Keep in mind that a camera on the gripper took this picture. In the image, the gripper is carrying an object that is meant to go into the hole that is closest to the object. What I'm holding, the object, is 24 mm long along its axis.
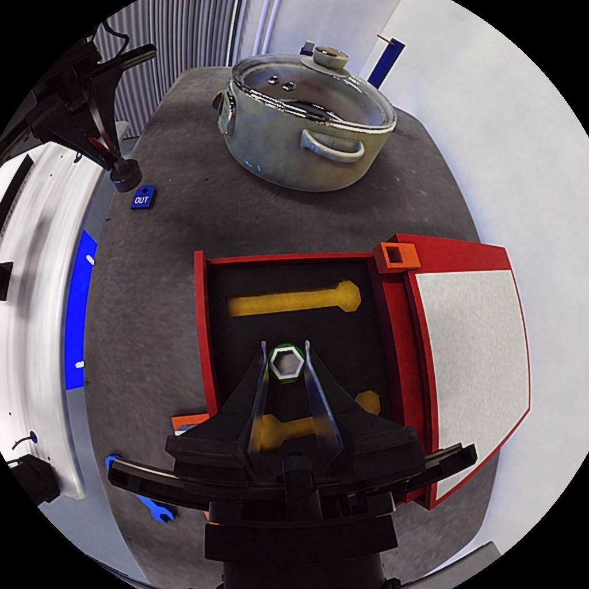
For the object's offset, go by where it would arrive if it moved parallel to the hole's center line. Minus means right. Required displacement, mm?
-2.2 mm
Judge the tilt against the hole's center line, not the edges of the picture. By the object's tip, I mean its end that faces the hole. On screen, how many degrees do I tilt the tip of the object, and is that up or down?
5°, down
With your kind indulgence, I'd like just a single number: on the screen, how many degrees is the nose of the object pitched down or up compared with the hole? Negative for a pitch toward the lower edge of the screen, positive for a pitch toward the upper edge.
+5°
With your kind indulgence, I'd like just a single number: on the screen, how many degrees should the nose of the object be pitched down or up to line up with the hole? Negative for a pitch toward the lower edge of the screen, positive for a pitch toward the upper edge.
-5°
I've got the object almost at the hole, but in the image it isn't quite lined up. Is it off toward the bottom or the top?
top
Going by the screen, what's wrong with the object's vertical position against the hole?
It's high
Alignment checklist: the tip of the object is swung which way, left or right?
right
